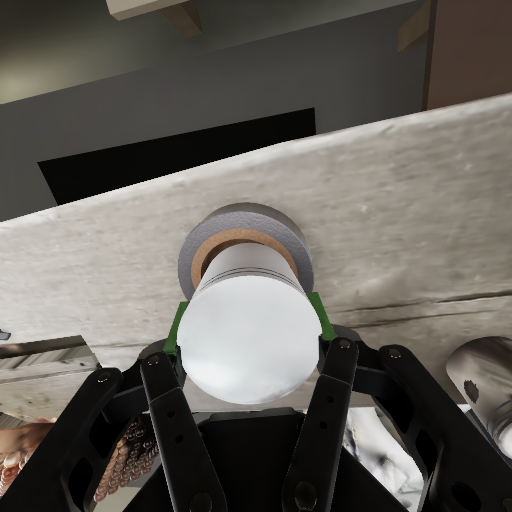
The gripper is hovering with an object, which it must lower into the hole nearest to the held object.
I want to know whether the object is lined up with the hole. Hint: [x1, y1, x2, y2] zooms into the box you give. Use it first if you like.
[90, 190, 350, 450]
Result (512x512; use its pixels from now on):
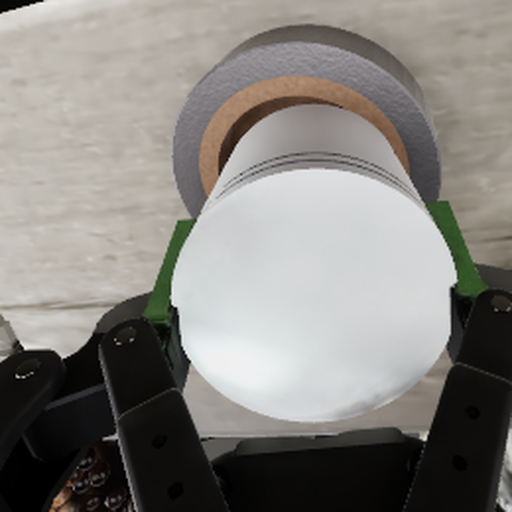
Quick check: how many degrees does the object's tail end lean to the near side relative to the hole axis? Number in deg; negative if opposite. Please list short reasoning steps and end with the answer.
If it were straight, the object would be seen about 33° from end-on
It's seen about 22° from end-on
Its tail end leans 33 - 22 = 11° to the near side, so its leading end points to the far side
Final answer: 11
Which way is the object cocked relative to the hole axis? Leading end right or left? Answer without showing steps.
Left
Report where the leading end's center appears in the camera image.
(313, 191)
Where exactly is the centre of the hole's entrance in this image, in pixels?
(302, 176)
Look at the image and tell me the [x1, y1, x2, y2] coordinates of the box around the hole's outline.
[218, 96, 389, 246]
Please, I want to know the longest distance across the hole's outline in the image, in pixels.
173 px
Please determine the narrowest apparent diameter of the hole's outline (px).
148 px
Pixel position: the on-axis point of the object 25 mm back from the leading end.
(314, 219)
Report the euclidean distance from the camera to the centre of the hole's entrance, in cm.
20.0 cm
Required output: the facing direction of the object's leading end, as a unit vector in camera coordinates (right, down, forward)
[-0.03, -0.25, 0.97]
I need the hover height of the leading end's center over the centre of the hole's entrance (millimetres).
9.9 mm
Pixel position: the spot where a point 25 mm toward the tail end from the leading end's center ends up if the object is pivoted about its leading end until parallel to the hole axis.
(304, 230)
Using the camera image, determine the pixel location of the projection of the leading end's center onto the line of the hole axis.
(298, 189)
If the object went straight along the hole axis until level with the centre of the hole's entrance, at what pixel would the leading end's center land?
(317, 178)
